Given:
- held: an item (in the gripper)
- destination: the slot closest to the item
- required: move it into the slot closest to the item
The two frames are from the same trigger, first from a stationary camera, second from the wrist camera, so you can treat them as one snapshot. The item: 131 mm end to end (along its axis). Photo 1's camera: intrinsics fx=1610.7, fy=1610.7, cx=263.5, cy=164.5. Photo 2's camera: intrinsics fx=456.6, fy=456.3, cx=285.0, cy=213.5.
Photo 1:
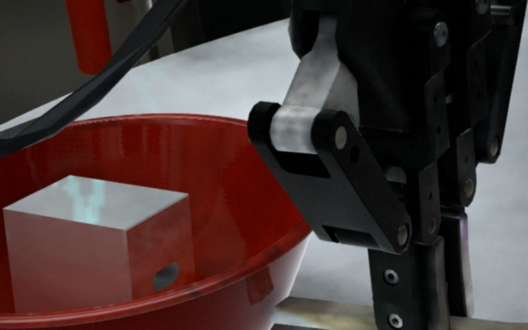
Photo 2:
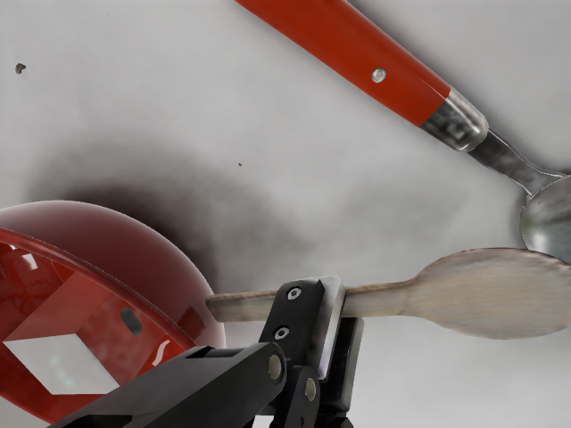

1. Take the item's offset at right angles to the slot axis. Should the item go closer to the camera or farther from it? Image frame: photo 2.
Closer

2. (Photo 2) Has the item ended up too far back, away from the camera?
Yes

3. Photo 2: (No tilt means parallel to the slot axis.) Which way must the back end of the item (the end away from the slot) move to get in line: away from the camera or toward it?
Away from the camera

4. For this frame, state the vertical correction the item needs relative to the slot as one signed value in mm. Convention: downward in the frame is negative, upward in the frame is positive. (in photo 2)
-0.9 mm

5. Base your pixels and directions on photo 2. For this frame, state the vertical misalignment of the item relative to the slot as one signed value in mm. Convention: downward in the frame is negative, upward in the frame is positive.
+0.9 mm

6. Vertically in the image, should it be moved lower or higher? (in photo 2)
Lower

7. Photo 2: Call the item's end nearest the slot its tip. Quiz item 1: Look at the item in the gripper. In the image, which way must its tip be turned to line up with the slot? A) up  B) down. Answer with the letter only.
B

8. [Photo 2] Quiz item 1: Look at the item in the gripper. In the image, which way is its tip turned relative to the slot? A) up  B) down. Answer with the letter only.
A
